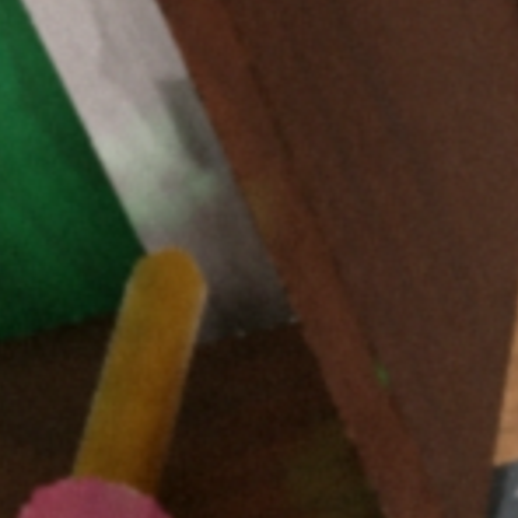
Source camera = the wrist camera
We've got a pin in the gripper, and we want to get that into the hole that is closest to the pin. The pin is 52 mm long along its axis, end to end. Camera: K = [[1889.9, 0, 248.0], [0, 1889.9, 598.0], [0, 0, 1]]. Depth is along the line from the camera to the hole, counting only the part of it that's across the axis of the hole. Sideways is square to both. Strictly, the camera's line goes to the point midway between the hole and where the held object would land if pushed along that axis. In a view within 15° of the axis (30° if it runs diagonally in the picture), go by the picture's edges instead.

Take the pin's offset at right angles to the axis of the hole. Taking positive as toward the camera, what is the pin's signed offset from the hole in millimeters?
-9.6 mm
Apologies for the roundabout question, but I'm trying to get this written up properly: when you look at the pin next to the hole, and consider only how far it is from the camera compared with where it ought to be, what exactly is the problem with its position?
It's too far from the camera
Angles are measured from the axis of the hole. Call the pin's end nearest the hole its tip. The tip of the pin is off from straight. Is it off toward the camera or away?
toward
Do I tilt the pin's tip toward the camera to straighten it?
No.
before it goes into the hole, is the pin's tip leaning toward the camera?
yes
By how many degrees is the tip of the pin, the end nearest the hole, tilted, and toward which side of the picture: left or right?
5° to the left
